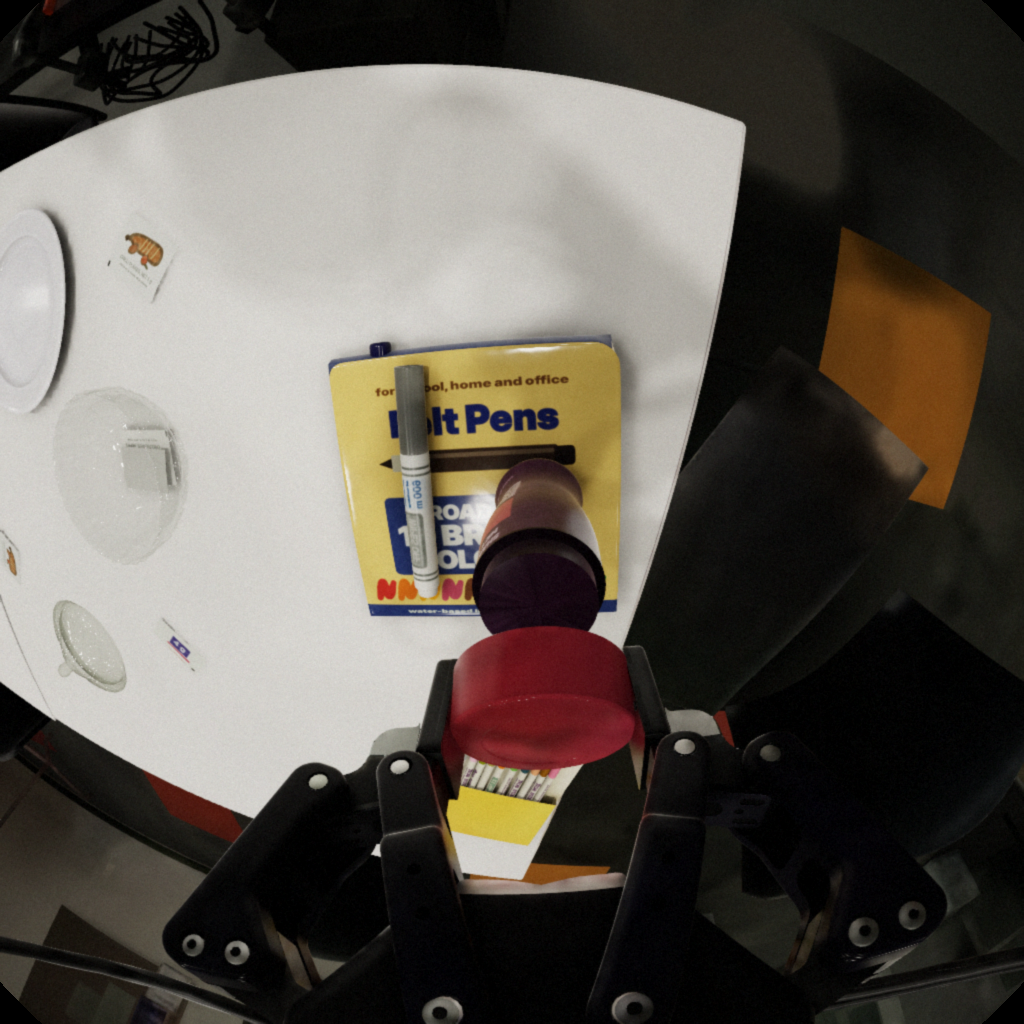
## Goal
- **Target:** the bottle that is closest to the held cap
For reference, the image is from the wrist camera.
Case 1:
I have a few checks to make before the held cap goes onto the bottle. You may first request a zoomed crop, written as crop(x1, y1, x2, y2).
crop(420, 510, 710, 800)
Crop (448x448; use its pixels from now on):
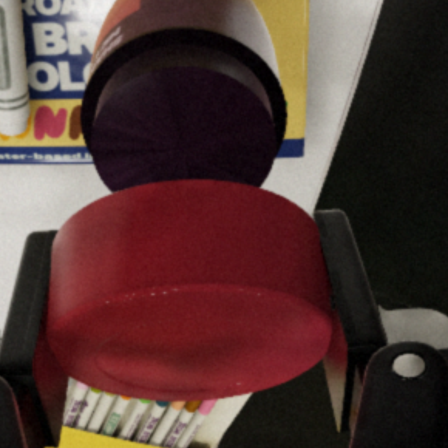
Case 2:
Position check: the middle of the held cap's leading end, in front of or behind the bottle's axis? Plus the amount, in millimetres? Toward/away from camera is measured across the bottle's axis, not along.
behind, 0.2 mm
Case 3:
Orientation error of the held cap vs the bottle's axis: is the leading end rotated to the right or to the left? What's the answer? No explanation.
left
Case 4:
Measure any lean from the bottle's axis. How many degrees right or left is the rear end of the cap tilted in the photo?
2° right.
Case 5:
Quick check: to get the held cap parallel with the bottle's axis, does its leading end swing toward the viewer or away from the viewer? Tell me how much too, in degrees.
away, 18°
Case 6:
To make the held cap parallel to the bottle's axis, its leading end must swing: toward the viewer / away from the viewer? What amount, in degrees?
away, 18°
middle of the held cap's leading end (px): [187, 257]
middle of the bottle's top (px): [183, 149]
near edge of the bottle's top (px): [183, 65]
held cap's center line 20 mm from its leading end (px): [190, 355]
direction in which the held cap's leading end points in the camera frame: [0.00, -0.64, 0.77]
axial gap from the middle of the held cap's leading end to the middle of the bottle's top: 36.6 mm
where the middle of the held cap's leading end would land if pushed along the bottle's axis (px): [187, 149]
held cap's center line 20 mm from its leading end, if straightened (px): [186, 336]
